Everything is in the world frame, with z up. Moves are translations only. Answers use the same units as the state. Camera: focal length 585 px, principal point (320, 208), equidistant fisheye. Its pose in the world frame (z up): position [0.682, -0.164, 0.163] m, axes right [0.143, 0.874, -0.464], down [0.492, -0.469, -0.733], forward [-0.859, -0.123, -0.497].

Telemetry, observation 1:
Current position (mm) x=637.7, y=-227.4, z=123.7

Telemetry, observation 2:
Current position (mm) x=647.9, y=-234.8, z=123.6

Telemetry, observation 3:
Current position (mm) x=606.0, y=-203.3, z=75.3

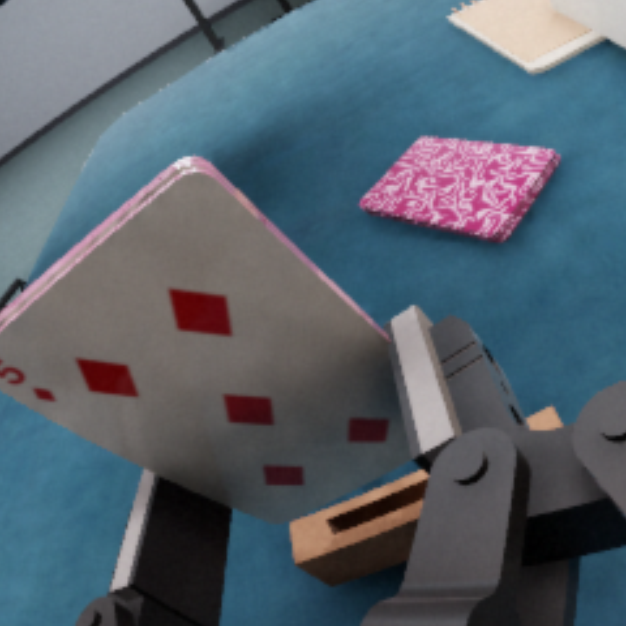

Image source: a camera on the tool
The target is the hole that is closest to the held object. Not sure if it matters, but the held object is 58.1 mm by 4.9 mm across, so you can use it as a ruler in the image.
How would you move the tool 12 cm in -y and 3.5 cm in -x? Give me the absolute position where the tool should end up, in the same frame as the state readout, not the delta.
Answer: x=571.0, y=-323.3, z=75.3
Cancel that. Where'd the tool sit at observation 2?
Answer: x=647.9, y=-234.8, z=123.6
